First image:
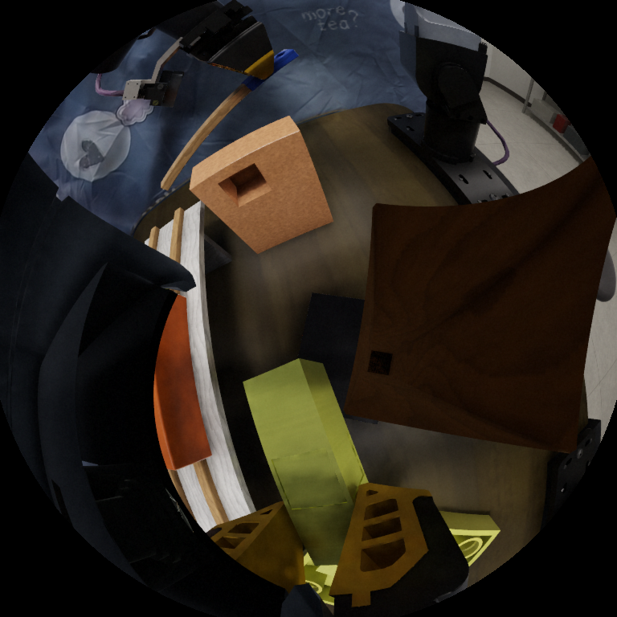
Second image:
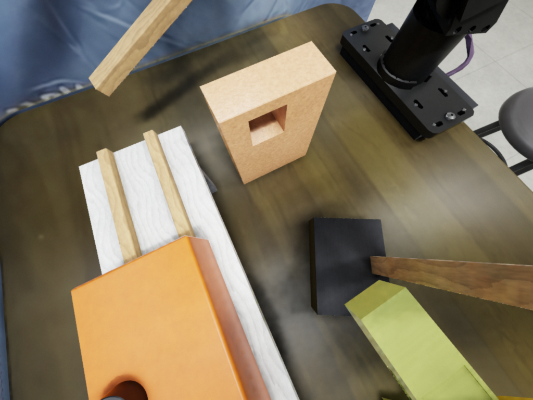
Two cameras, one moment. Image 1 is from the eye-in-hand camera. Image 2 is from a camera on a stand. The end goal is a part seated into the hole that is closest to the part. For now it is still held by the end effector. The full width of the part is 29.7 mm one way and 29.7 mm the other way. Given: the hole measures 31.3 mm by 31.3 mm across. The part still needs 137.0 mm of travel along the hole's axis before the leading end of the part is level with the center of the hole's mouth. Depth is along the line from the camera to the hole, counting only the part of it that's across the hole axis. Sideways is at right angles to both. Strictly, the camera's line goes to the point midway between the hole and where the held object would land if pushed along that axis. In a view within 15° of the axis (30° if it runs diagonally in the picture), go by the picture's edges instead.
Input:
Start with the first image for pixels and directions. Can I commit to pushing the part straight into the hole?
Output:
No. Tilt the part's rear end 3° left and 7° away from the camera, pivoting on its leading end. Roll it 4° clockwise, as seen from its rear end. Then guide it straight in.

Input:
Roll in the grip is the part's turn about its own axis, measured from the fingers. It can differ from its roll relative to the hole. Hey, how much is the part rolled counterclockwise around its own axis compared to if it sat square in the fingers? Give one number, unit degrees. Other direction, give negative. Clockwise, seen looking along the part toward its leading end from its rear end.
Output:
6
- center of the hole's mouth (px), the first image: (245, 186)
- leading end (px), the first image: (285, 372)
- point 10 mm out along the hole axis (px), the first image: (246, 194)
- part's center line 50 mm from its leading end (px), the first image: (320, 470)
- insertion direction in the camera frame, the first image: [-0.27, -0.91, 0.33]
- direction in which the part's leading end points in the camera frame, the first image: [-0.33, -0.84, 0.42]
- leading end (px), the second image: (371, 296)
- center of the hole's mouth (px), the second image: (268, 127)
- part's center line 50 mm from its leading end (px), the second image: (440, 390)
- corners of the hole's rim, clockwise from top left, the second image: (248, 121), (287, 104), (284, 132), (252, 146)
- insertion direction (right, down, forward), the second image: [-0.45, -0.86, 0.25]
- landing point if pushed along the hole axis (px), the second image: (268, 127)
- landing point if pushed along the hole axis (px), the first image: (245, 186)
